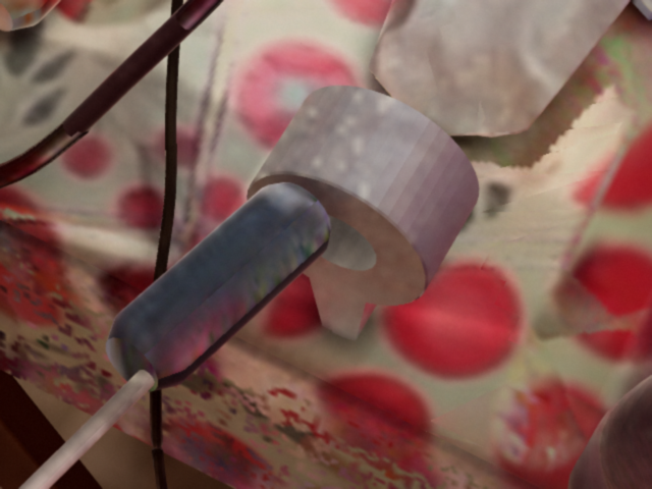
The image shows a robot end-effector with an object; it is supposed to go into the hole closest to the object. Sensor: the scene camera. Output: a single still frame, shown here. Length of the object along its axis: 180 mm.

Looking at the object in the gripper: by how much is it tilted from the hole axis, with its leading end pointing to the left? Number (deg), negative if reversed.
-13
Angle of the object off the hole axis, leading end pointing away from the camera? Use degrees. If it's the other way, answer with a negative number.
5
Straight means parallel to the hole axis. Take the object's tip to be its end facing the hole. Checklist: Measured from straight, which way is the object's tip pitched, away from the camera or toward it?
The tip is pitched 5° away from the camera.
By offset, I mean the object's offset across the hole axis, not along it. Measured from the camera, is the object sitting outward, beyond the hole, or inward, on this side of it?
Inward
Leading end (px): [305, 209]
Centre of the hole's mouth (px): [335, 241]
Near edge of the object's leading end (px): [316, 192]
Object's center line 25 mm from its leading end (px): [240, 269]
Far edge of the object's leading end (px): [293, 226]
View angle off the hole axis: 63°
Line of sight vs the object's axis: 58°
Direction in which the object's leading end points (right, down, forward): [0.62, -0.58, 0.53]
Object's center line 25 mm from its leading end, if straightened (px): [256, 287]
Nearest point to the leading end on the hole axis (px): [326, 256]
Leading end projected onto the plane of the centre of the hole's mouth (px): [314, 194]
